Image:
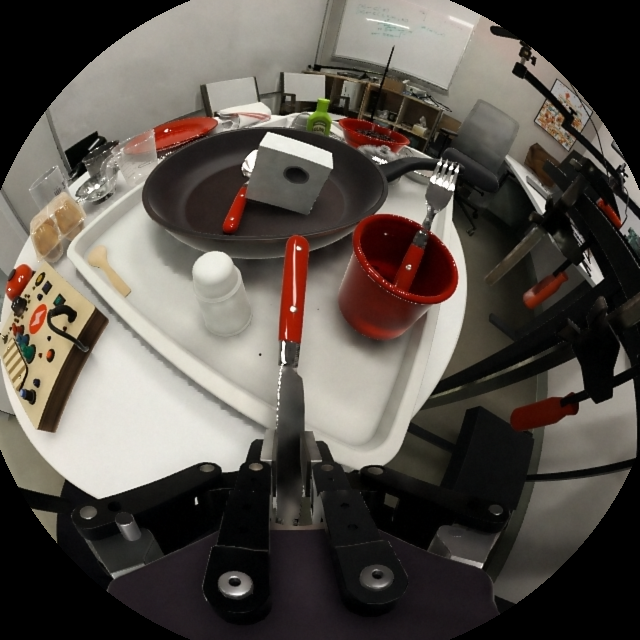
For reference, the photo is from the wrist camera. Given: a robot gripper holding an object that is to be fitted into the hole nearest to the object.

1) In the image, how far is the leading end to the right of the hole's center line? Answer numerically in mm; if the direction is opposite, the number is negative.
+10.4
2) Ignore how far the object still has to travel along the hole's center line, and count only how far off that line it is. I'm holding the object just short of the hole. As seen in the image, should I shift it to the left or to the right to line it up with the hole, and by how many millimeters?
To the left, 10.4 mm
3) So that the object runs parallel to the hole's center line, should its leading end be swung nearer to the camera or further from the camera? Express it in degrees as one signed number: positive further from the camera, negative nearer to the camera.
+2
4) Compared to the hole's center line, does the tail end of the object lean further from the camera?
yes
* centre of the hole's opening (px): (296, 175)
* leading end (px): (298, 237)
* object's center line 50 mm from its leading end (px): (293, 290)
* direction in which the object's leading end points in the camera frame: [0.01, -0.90, 0.44]
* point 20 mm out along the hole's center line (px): (294, 183)
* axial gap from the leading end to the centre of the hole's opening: 104.9 mm
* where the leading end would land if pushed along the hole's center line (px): (305, 176)
